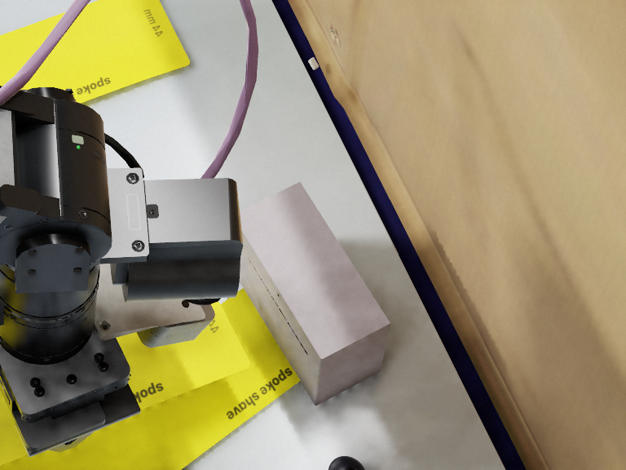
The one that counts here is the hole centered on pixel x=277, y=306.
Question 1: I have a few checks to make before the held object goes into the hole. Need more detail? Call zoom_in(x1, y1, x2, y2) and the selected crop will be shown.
zoom_in(110, 180, 400, 470)
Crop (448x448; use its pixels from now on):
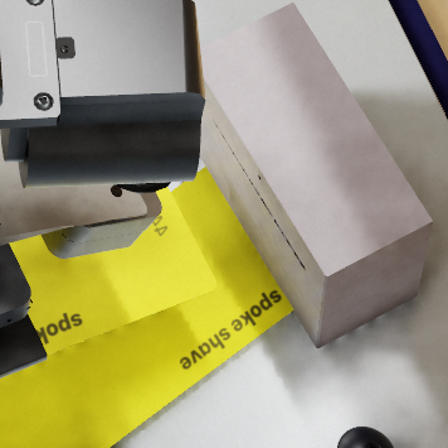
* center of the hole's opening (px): (258, 194)
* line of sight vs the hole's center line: 77°
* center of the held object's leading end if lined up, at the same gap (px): (196, 226)
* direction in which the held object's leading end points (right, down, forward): [0.88, -0.33, 0.34]
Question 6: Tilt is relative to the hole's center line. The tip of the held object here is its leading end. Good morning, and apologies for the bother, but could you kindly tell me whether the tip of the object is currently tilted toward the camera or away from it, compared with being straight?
Away
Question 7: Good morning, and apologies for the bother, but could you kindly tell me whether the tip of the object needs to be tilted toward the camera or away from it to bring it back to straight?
Toward
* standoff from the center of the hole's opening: 29.0 mm
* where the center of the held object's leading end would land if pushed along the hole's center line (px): (242, 179)
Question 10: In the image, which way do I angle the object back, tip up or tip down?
Tip up
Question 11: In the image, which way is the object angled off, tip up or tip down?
Tip down
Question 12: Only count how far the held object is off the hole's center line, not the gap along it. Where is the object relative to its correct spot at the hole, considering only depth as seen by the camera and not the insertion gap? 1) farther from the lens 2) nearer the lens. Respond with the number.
1
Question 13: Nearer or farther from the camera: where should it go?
nearer
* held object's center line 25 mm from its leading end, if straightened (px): (126, 238)
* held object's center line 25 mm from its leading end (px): (124, 232)
